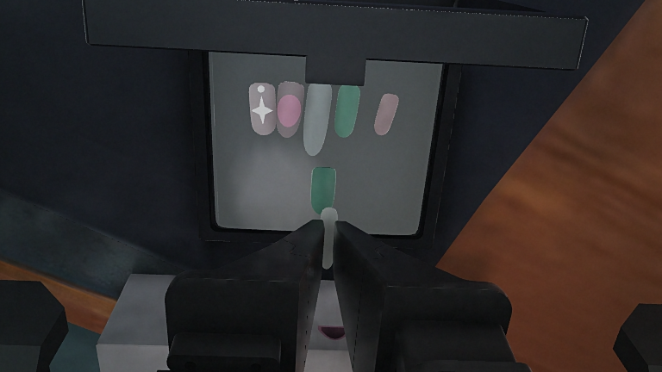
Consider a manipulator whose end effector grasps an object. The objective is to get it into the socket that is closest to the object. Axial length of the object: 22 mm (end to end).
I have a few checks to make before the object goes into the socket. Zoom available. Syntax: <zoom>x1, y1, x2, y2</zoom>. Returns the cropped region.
<zoom>220, 102, 490, 372</zoom>
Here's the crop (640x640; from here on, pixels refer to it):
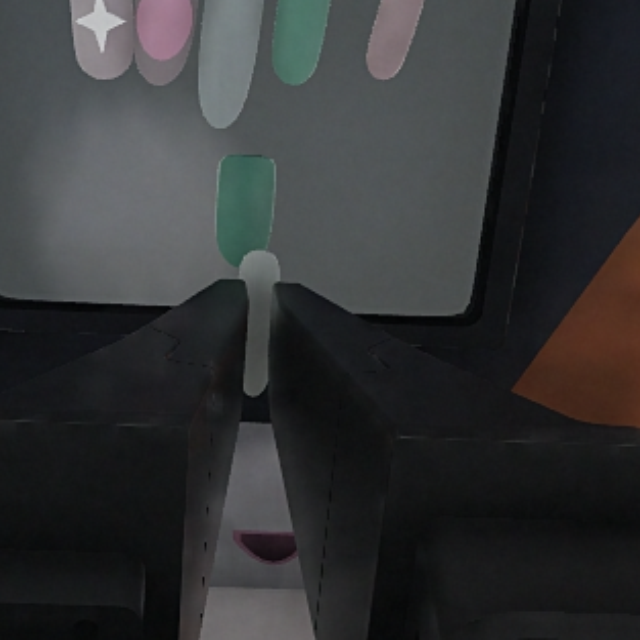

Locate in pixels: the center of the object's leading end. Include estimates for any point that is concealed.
(252, 395)

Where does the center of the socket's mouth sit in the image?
(272, 548)

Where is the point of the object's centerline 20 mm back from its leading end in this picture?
(260, 263)

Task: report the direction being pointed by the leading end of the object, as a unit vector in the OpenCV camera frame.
[-0.05, 0.98, 0.20]

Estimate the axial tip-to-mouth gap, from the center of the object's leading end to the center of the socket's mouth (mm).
33.1 mm

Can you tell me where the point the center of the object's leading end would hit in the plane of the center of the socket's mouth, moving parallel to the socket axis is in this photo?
(241, 566)

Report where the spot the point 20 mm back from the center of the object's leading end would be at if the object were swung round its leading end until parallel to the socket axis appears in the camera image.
(260, 278)

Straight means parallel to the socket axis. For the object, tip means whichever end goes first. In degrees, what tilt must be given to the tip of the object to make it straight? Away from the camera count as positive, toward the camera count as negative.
+16°

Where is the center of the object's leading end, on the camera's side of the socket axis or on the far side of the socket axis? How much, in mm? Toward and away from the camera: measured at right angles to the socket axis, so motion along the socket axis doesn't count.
camera's side, 4.8 mm

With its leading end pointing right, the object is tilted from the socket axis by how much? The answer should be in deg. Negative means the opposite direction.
1
